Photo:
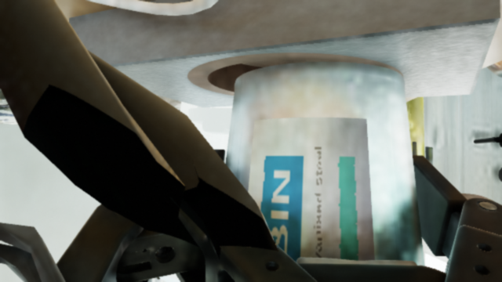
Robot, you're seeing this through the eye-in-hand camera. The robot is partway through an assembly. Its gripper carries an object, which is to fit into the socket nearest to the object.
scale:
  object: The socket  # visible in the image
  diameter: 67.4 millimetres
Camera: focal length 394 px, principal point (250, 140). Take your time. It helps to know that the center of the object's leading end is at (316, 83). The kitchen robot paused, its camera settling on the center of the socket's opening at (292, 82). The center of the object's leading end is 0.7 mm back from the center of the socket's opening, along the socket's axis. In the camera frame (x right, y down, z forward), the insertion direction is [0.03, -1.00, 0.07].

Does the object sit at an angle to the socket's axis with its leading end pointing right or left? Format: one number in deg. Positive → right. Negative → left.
0
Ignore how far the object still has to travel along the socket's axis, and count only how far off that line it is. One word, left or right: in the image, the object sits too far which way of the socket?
right
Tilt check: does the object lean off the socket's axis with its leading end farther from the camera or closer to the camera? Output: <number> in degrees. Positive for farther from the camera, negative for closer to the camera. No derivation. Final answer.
1
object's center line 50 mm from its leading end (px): (315, 211)
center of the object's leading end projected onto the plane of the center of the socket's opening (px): (316, 82)
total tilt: 1 degree
